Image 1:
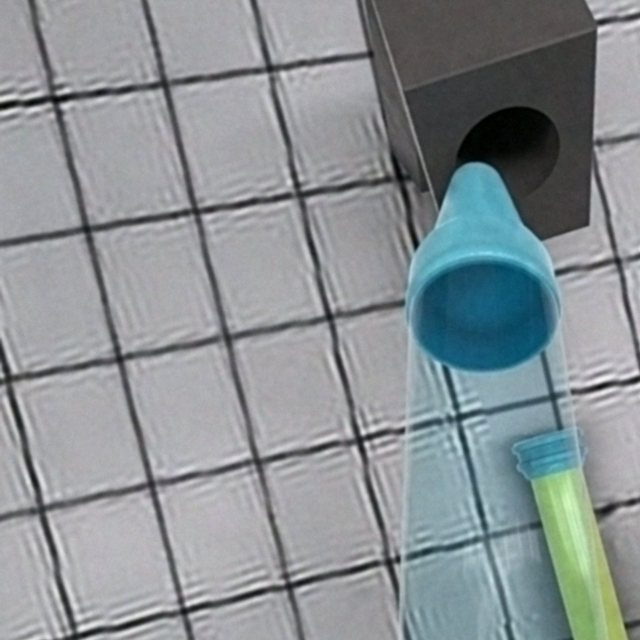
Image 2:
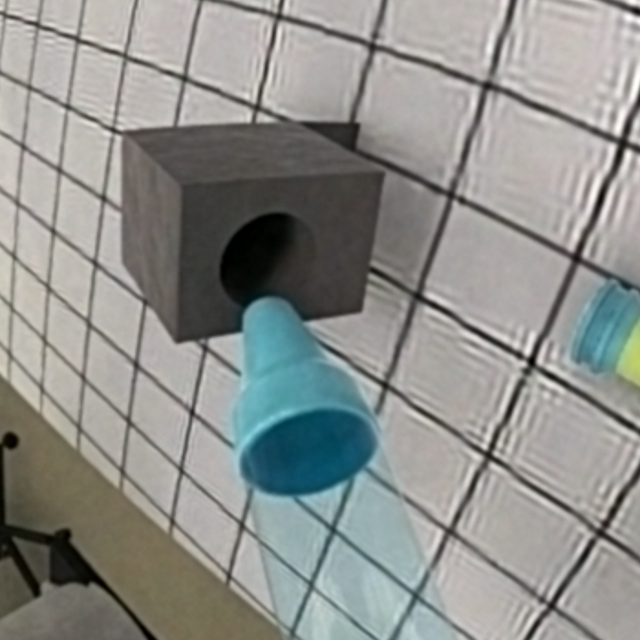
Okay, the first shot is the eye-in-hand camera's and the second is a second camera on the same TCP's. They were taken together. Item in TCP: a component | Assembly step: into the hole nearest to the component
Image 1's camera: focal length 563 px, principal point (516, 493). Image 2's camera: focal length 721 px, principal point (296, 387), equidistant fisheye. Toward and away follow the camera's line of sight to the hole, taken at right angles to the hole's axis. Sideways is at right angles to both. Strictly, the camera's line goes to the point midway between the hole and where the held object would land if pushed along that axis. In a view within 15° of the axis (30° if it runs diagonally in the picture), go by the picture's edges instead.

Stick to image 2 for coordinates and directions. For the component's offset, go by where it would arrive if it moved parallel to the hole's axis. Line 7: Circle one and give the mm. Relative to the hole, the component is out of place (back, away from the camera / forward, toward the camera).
Back, away from the camera, 5 mm

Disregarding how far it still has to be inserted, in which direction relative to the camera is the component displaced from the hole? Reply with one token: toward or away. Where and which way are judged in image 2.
away

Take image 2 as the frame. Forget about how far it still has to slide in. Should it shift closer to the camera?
Yes

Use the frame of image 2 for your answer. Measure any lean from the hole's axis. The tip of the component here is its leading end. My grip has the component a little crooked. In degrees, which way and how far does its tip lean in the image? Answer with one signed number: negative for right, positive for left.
-17°

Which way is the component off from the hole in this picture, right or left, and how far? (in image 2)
Left, 10 mm

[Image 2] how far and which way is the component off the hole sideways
10 mm left
